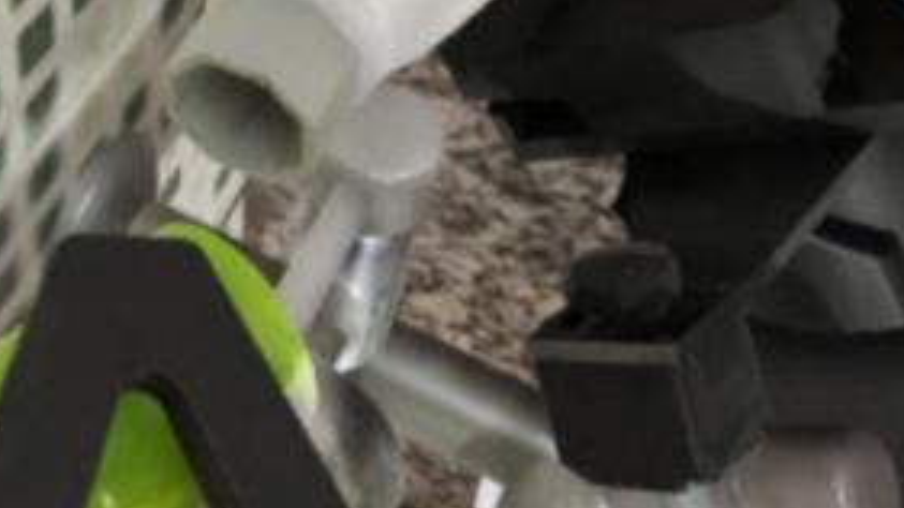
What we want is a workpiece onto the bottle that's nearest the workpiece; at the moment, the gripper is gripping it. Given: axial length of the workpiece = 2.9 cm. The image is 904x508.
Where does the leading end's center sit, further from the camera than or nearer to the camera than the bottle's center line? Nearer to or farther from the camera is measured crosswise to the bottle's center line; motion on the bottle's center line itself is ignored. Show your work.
Leading end at (232, 326), bottle at (236, 120)
Gap along the axis ≈ 19.8 mm
Pushed straight on, it lands at (308, 194)
Its miss has a component of 24.6 px further from the camera
Scale that way ≈ 4.66 px/mm
Offset = 24.6 / 4.66 = 5.3 mm
=> Further

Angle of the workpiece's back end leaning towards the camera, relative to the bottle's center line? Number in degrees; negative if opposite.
2

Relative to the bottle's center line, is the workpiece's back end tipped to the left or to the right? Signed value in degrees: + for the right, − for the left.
-22

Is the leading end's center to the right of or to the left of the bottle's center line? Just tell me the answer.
Right

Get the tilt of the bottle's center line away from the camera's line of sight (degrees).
56 deg

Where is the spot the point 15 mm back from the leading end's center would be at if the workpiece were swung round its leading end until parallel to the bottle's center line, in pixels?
(165, 441)
